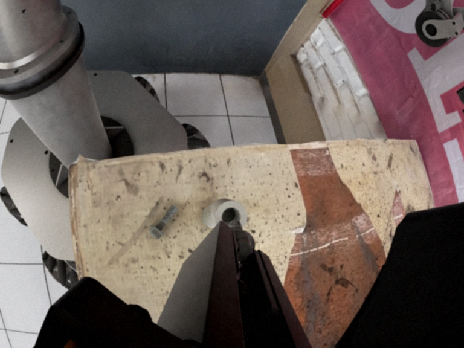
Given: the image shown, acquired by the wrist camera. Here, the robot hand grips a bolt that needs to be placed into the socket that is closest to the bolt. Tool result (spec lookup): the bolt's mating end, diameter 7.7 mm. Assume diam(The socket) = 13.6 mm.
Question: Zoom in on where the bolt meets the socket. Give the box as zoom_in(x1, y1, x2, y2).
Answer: zoom_in(190, 170, 290, 270)
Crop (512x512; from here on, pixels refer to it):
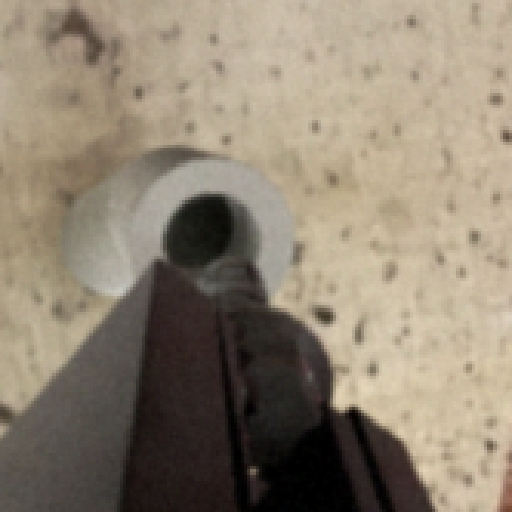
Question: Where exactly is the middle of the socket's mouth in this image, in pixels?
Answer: (212, 241)
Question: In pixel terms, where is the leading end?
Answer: (230, 287)
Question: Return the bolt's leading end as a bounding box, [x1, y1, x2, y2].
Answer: [197, 256, 264, 318]
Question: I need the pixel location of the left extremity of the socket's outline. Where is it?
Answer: (163, 242)
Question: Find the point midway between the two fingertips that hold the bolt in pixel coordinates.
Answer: (184, 469)
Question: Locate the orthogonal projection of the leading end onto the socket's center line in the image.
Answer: (244, 266)
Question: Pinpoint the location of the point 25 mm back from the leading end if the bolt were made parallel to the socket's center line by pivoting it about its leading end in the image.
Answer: (274, 327)
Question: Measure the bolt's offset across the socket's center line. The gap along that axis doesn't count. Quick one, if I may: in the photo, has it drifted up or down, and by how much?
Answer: Down, 2.4 mm
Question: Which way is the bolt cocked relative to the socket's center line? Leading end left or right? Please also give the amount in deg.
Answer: right, 6 degrees
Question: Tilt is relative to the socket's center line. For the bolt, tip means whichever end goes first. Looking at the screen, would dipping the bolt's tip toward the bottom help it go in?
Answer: Yes
